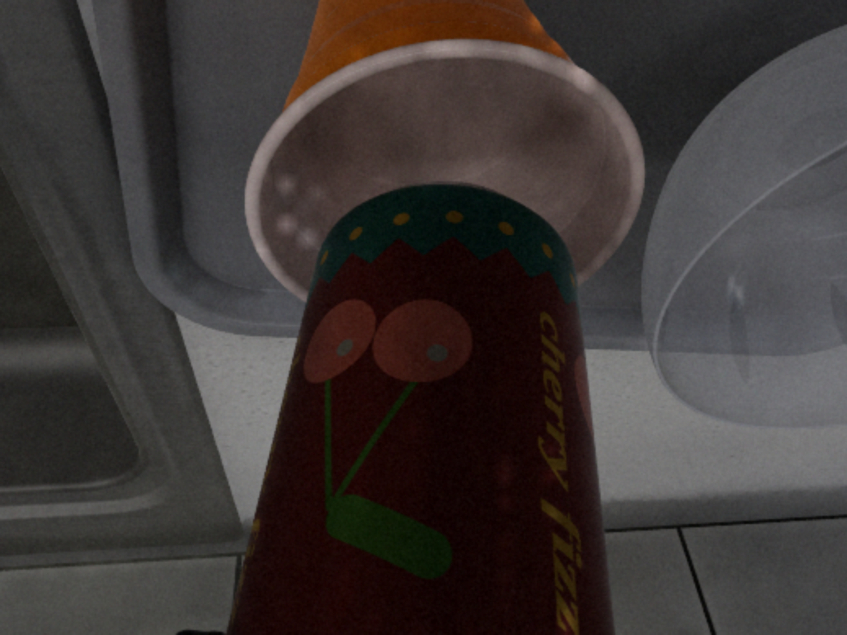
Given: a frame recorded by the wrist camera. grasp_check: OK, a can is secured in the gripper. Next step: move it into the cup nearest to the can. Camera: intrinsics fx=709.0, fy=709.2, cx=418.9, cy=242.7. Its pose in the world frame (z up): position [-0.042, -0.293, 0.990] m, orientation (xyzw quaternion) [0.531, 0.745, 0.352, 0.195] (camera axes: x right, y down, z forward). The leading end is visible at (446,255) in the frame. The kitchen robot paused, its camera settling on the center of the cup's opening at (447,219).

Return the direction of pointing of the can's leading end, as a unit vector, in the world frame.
[-0.03, 0.16, -0.99]
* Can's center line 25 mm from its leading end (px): (440,344)
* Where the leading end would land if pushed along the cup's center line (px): (443,232)

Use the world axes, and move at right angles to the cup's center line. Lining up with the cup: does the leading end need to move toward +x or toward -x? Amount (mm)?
4 mm -x

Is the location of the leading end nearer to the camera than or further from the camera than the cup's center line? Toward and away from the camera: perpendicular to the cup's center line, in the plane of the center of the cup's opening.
Further

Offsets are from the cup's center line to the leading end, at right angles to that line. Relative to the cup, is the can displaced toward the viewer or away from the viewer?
Away from the viewer

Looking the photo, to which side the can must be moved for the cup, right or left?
Right

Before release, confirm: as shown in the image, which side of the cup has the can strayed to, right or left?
Left
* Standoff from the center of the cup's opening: 7 mm
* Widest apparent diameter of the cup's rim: 375 px
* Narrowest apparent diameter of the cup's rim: 265 px
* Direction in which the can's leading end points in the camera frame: [0.08, -0.71, 0.70]

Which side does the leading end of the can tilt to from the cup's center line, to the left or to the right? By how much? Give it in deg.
9 degrees right

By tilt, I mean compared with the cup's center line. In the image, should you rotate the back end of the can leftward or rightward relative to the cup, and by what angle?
Rightward, 9°

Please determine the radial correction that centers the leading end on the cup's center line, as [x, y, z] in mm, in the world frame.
[-4.4, -0.8, 0.0]

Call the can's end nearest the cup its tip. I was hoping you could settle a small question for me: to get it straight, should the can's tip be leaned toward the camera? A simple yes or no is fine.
Yes
